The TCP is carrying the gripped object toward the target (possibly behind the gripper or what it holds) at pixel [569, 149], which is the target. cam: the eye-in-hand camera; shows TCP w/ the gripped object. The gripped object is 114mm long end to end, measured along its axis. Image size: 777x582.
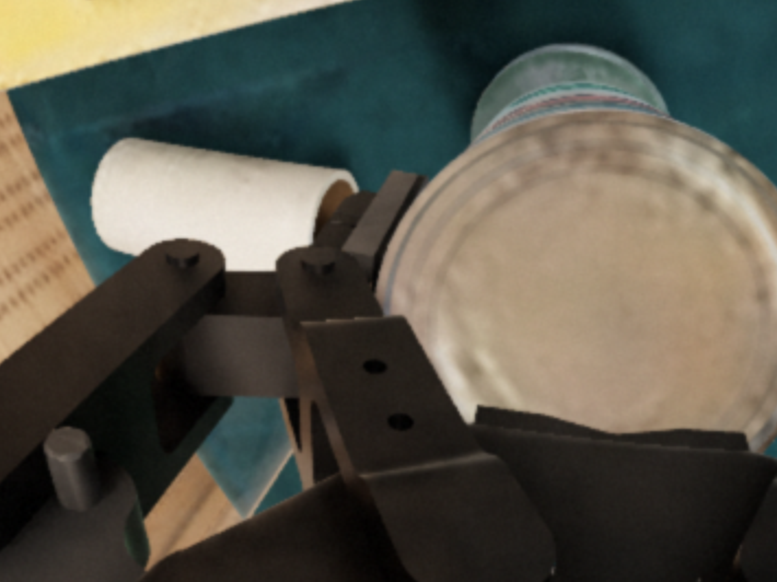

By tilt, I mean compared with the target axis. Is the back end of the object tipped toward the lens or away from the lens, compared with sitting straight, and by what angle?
Toward the lens, 18°

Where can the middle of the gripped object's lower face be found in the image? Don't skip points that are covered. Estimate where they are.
[578, 192]

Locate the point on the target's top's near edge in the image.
[600, 55]

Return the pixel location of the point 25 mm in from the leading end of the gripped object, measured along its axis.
[582, 210]

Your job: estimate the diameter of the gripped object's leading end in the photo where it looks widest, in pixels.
224

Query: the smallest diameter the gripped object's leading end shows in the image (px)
217

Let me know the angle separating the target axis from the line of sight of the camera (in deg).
24

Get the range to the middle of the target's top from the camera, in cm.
25.0 cm

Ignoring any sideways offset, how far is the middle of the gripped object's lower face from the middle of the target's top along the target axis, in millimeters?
29.5 mm

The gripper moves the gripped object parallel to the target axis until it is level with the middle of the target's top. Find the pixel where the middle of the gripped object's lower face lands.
[590, 153]

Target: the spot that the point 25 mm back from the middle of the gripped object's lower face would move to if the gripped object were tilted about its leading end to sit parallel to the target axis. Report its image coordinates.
[566, 234]
